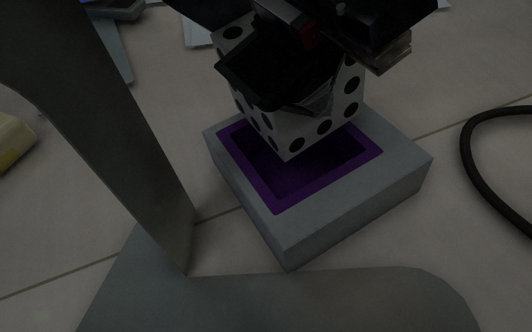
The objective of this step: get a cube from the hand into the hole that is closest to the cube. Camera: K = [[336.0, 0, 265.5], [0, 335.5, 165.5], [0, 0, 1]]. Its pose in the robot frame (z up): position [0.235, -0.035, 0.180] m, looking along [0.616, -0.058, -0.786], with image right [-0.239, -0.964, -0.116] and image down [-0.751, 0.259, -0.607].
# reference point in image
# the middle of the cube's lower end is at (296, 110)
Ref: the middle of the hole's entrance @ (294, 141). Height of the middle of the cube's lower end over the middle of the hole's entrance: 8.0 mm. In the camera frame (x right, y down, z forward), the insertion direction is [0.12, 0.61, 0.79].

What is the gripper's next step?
Swing the cube's upper end 4 degrees right and 4 degrees to the far side, pivoting on its bottom. Move the cube 2.6 mm left and 18.8 mm to the near side. Then push it straight in.

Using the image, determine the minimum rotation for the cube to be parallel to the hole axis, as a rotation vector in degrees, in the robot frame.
[5, 3, 0]

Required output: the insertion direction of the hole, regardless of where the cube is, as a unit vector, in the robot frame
[0.00, 0.00, -1.00]

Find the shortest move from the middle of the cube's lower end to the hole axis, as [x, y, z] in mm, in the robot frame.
[-17.6, 7.1, 0.0]

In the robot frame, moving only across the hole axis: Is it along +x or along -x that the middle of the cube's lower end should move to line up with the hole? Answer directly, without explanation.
-x

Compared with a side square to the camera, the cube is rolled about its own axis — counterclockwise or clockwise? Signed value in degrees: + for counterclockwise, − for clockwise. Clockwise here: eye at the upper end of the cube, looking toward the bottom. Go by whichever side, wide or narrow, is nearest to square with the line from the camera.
29

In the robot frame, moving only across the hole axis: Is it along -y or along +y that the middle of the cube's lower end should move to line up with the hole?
+y
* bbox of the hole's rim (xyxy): [228, 95, 367, 201]
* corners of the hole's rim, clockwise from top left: (228, 134), (306, 95), (367, 149), (278, 201)
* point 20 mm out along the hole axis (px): (292, 118)
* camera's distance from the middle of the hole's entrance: 20.6 cm
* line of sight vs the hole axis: 42 degrees
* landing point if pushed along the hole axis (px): (297, 119)
